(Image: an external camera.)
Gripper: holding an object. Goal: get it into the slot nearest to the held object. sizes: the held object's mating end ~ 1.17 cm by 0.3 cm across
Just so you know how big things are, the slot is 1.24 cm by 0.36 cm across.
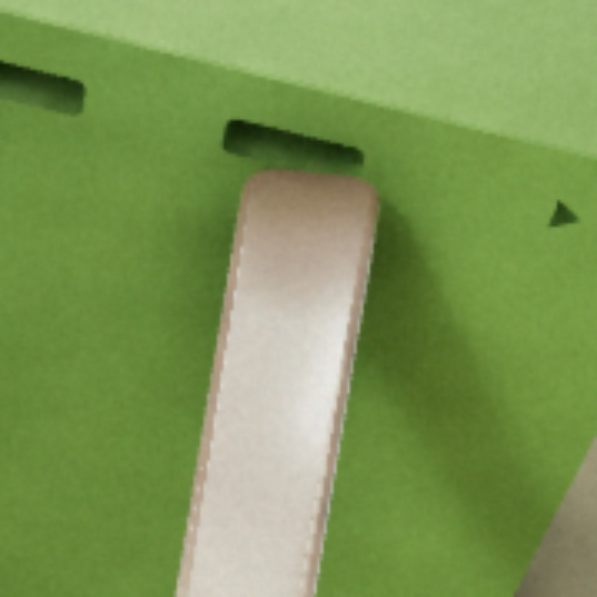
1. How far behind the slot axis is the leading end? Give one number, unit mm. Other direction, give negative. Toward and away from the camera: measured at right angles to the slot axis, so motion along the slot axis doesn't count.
2.2

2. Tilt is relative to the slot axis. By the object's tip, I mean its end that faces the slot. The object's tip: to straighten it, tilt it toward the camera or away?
Toward, by 2°.

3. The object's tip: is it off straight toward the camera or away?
Away, by 2°.

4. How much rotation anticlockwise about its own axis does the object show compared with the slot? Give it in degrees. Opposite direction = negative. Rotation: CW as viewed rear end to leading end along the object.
10

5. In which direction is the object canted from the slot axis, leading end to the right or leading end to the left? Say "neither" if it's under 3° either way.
neither

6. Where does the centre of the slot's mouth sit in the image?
(293, 150)

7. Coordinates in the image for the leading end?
(313, 183)

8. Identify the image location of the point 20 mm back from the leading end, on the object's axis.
(290, 323)

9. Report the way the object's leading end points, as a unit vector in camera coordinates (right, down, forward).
[0.08, -0.60, 0.79]

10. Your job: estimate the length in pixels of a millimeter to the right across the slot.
11.5

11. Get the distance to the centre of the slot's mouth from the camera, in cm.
11.6 cm

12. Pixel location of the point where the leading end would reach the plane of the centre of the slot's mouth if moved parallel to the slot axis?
(314, 176)

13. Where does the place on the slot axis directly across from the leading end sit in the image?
(291, 158)

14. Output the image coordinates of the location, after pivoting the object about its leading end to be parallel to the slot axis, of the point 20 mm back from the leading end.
(290, 329)
